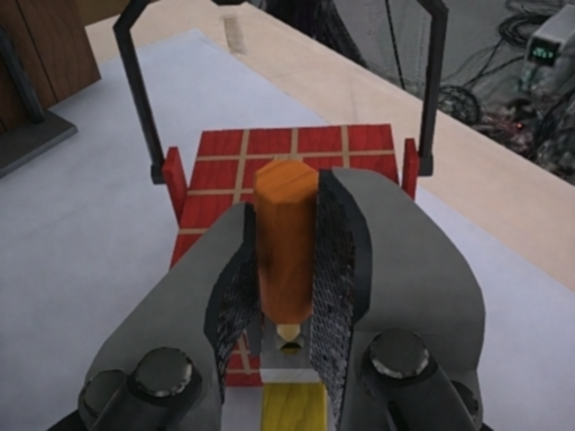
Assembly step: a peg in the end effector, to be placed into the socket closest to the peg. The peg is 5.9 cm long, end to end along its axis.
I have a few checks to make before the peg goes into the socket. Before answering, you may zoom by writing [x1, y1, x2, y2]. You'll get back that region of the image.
[220, 240, 370, 390]
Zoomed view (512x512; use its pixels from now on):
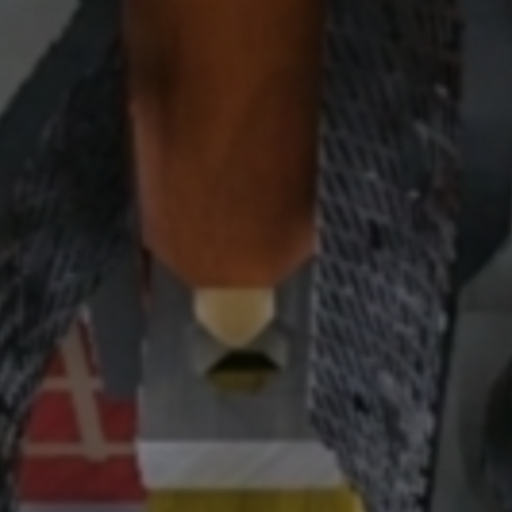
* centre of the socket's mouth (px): (239, 348)
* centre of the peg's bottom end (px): (235, 329)
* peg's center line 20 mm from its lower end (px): (232, 181)
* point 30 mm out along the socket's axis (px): (210, 112)
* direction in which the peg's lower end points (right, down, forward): [0.01, 0.68, 0.73]
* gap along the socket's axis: 6.8 mm
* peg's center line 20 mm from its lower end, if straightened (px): (215, 170)
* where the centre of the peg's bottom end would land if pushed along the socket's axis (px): (241, 377)
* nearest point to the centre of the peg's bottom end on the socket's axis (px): (233, 300)

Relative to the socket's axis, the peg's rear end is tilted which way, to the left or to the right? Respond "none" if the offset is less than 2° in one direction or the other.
right

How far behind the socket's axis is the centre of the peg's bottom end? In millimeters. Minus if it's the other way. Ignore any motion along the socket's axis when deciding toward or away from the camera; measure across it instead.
-2.8

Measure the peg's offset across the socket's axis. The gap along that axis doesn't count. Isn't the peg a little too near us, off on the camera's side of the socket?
Yes

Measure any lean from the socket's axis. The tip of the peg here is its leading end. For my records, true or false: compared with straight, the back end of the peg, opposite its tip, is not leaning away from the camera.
True
